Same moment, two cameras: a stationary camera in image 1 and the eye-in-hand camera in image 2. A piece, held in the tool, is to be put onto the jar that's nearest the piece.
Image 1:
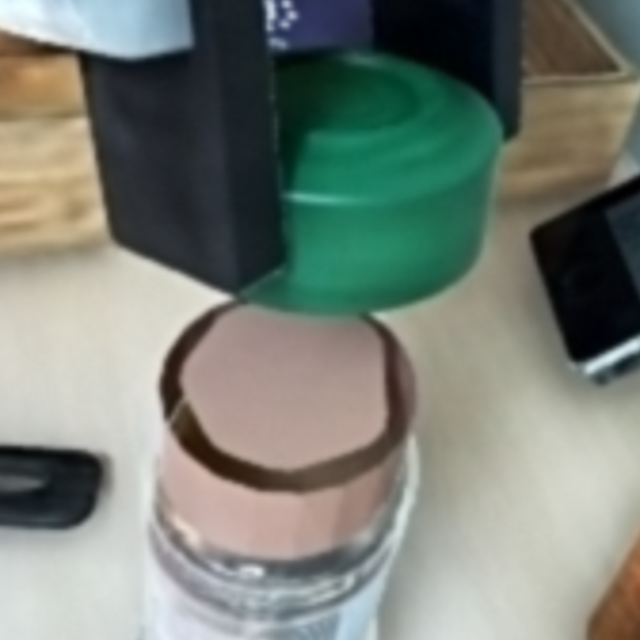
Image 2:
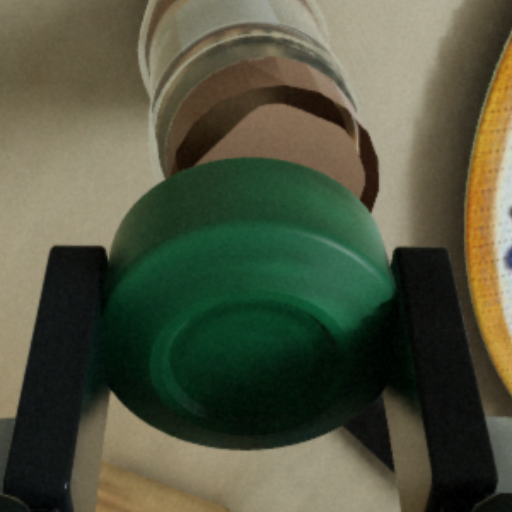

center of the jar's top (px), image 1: (291, 375)
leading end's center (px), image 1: (332, 223)
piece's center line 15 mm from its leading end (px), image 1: (336, 119)
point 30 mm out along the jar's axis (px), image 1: (313, 216)
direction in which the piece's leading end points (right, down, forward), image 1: [-0.10, 0.87, 0.48]
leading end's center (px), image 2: (248, 272)
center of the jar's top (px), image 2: (277, 191)
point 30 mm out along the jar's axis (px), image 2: (303, 278)
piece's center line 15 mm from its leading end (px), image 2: (250, 343)
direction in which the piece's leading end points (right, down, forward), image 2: [-0.05, -0.59, 0.81]
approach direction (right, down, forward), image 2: [-0.12, -0.43, 0.90]
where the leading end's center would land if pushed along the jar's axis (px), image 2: (235, 205)
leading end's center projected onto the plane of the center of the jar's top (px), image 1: (314, 339)
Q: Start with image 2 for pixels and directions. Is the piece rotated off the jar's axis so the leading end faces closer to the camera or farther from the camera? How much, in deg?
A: closer, 10°
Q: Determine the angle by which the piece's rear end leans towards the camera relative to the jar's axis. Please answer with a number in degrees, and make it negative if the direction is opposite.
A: -10
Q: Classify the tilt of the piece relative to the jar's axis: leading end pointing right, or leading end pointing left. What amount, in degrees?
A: right, 6°
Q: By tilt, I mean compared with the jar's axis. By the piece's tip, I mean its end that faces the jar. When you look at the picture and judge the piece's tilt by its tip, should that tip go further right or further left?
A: The tip should go further left.
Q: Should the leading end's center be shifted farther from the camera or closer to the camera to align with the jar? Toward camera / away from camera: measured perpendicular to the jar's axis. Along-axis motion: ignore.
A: closer
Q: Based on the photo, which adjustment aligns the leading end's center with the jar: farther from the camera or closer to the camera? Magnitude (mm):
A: closer, 1 mm
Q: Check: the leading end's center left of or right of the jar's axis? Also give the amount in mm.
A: left, 7 mm
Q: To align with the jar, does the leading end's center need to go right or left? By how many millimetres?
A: right, 7 mm
